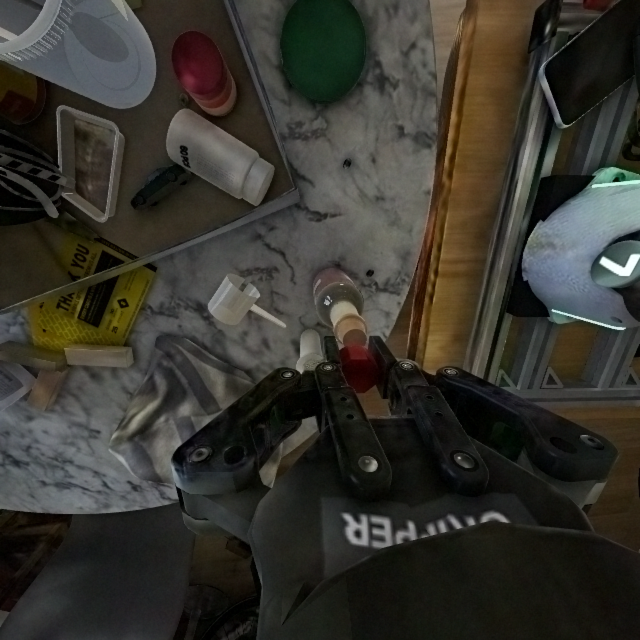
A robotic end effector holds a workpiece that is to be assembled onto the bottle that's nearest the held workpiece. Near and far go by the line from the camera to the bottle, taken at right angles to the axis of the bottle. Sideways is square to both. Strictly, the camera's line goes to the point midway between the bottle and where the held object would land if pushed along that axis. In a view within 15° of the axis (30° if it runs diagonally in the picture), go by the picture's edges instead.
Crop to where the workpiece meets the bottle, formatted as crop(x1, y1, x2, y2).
crop(280, 300, 380, 400)
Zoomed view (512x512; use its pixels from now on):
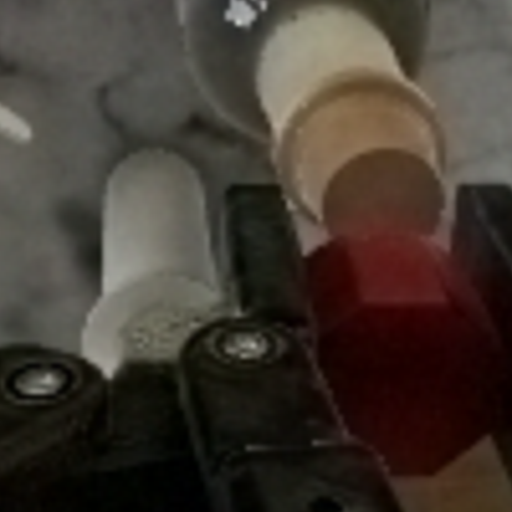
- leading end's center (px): (373, 316)
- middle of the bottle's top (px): (382, 206)
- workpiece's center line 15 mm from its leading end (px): (398, 395)
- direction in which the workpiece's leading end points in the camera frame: [-0.06, -0.42, 0.91]
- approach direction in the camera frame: [-0.06, -0.34, 0.94]
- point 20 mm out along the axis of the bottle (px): (411, 270)
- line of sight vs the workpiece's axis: 35°
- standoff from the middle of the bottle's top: 34.4 mm
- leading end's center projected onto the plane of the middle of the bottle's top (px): (331, 198)
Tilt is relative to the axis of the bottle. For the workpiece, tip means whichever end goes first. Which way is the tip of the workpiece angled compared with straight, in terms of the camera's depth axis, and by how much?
Toward the camera, 5°
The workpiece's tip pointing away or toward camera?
toward
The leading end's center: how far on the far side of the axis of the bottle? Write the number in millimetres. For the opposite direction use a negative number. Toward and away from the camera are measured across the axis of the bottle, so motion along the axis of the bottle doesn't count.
-4.1
